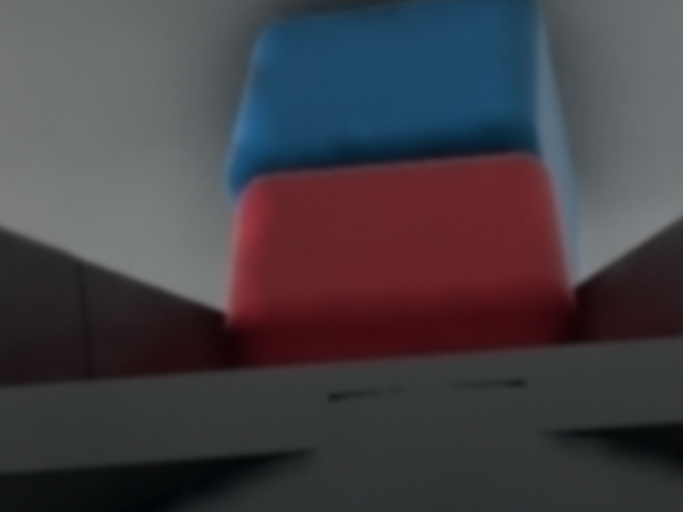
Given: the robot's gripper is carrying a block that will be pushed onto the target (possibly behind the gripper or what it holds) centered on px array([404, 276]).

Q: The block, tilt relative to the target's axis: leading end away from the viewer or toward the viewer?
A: Away
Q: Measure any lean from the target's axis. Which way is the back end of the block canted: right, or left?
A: It's canted right.
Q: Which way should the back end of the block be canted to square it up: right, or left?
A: It should be canted left.
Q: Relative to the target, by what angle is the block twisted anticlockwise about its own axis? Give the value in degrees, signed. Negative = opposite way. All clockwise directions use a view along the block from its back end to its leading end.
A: -7
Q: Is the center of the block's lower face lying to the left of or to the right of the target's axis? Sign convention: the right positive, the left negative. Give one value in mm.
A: 0
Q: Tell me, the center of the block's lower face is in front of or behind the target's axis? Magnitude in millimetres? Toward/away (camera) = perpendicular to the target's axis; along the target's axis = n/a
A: In front, 2 mm
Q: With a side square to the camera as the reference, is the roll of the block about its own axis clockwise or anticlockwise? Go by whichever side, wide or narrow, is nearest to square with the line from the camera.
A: Anticlockwise
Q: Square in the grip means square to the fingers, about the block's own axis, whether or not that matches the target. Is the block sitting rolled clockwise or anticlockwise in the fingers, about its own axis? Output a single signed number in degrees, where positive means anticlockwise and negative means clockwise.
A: 1
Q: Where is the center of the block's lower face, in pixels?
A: (407, 299)
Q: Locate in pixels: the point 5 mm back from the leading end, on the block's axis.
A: (408, 328)
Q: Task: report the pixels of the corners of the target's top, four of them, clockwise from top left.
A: (222, 176), (526, 133), (576, 372), (291, 409)
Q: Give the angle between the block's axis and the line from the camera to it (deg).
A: 28°
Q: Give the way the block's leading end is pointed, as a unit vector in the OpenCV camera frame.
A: [-0.06, -0.40, 0.92]
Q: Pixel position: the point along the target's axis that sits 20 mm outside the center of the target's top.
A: (388, 429)
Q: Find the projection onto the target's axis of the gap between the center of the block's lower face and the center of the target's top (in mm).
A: 6 mm
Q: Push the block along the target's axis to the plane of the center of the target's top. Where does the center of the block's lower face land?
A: (411, 260)
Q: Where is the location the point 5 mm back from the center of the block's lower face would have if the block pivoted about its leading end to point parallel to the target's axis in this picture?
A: (403, 336)
